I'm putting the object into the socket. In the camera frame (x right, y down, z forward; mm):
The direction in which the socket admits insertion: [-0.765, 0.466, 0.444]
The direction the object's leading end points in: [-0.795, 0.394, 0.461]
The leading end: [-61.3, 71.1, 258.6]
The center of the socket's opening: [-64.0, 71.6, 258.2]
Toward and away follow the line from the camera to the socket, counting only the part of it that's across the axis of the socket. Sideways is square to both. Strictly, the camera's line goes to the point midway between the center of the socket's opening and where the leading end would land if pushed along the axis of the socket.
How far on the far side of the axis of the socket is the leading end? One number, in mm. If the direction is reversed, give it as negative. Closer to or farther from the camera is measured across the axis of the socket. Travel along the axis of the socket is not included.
1.6
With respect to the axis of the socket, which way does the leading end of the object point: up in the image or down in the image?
up
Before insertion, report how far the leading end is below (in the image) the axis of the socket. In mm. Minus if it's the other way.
0.7
